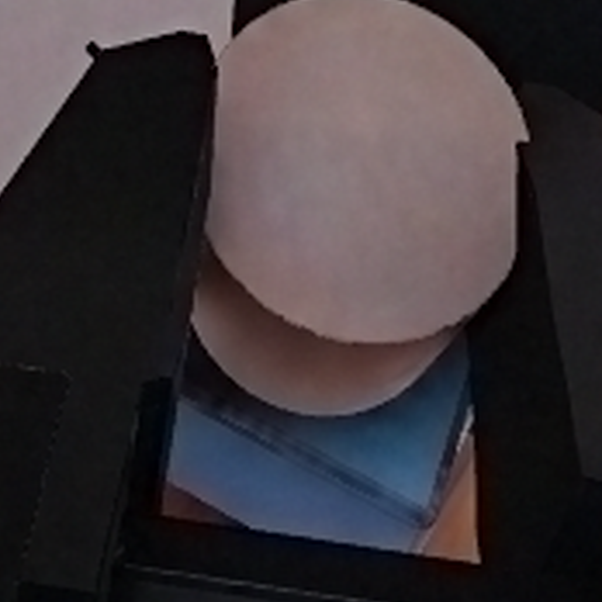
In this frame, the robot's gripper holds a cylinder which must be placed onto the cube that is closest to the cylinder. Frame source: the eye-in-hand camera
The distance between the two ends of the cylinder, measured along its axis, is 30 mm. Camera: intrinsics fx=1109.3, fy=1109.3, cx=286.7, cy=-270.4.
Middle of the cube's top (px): (346, 313)
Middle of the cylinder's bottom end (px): (320, 253)
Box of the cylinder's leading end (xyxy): [178, 114, 458, 416]
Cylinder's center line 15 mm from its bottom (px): (339, 206)
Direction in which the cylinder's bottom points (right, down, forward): [-0.10, 0.65, 0.76]
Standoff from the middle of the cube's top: 10.3 mm
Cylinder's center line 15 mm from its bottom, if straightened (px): (335, 178)
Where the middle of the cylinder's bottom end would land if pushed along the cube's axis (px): (310, 297)
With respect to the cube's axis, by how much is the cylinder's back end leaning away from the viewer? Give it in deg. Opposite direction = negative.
-9
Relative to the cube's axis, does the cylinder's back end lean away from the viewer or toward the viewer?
Toward
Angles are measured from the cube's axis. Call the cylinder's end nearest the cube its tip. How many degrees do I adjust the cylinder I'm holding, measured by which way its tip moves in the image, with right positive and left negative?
4°
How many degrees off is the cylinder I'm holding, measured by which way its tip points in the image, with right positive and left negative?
-4°
